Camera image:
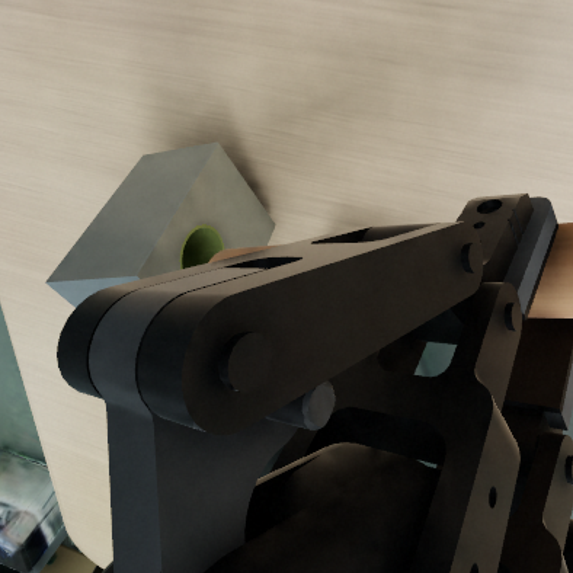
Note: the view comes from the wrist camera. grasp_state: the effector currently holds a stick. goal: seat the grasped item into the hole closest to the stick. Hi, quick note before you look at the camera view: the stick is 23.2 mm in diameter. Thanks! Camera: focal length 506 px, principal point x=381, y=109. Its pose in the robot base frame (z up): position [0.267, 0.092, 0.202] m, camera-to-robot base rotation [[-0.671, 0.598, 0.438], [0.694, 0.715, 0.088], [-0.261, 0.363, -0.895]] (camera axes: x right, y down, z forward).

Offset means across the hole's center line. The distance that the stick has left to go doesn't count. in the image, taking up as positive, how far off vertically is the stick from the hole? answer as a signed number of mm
-8.9 mm
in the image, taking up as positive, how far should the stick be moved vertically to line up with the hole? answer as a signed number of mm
+8.9 mm
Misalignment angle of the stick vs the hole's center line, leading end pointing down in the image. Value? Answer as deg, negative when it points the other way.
-1
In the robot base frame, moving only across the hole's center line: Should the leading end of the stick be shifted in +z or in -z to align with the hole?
-z
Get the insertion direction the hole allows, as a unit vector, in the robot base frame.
[0.87, -0.49, 0.00]
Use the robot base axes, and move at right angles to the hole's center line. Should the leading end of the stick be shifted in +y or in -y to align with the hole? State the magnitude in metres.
0.0030 m -y
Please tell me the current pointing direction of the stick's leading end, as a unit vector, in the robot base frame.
[0.90, -0.39, -0.18]
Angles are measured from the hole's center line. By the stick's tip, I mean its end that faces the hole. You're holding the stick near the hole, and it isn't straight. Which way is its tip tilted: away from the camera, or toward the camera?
away
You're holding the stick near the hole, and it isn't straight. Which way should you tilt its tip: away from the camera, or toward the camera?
toward
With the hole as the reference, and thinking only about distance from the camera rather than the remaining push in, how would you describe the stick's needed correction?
Further from the camera
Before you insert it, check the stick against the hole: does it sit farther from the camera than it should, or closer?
Closer
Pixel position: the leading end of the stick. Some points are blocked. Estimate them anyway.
x=226, y=279
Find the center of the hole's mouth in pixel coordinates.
x=203, y=258
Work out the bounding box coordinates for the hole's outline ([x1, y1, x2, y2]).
[182, 227, 223, 290]
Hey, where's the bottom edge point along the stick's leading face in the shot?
x=225, y=311
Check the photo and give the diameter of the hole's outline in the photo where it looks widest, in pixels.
63
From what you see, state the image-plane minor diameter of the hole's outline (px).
41
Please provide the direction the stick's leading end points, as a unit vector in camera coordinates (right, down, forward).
[-0.83, 0.20, 0.52]
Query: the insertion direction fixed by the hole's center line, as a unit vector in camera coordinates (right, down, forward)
[-0.93, 0.17, 0.34]
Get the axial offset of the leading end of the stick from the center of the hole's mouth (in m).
0.0165
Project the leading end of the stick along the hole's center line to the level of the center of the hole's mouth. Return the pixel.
x=192, y=281
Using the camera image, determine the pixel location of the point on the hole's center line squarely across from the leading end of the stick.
x=236, y=255
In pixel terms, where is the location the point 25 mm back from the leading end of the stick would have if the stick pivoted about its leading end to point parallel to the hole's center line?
x=280, y=276
